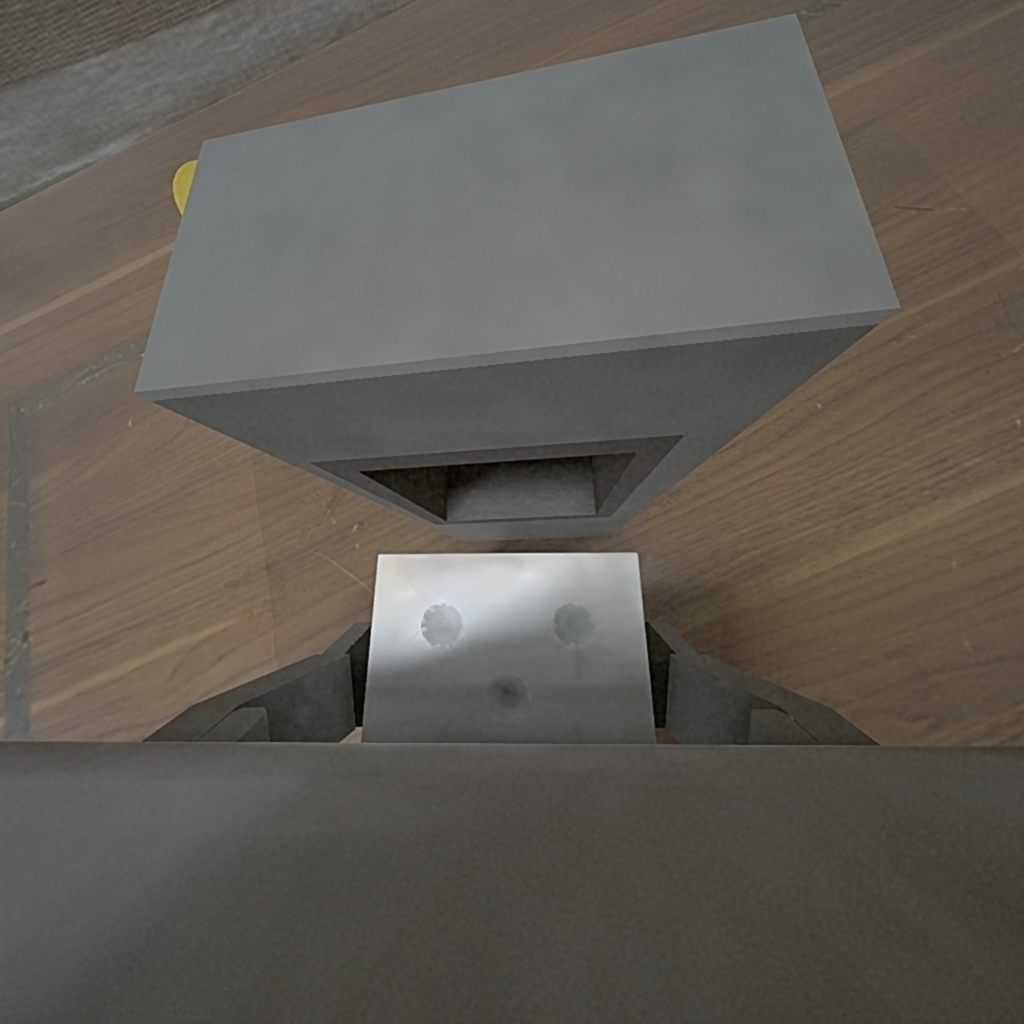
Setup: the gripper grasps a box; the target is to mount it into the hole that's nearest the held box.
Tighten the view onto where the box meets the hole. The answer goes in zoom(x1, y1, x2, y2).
zoom(170, 300, 780, 910)
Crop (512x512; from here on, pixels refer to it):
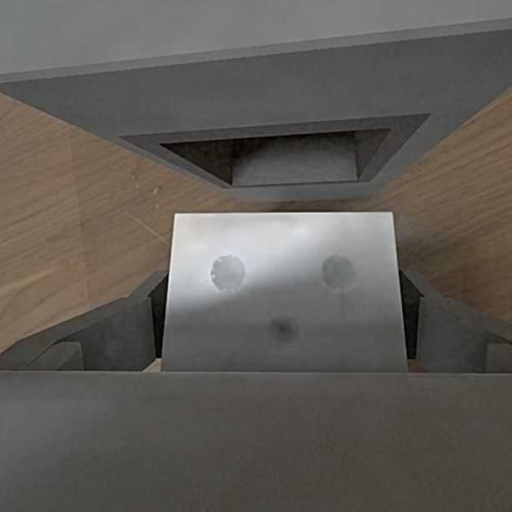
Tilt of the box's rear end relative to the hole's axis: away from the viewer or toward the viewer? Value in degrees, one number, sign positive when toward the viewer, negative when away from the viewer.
0
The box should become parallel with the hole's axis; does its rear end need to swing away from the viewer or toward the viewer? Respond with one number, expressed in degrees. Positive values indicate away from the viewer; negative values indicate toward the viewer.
0
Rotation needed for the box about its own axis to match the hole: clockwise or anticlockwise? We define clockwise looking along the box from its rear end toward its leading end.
anticlockwise
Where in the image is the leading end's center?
[285, 219]
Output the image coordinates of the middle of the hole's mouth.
[284, 166]
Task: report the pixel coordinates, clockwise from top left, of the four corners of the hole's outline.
[157, 143], [392, 127], [357, 179], [231, 185]
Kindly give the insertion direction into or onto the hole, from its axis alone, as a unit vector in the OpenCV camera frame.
[-0.02, -0.98, 0.22]
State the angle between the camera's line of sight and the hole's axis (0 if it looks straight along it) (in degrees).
75 degrees
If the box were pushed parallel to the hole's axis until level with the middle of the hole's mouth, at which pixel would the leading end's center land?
[284, 166]
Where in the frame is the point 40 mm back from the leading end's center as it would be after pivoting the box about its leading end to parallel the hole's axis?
[287, 351]
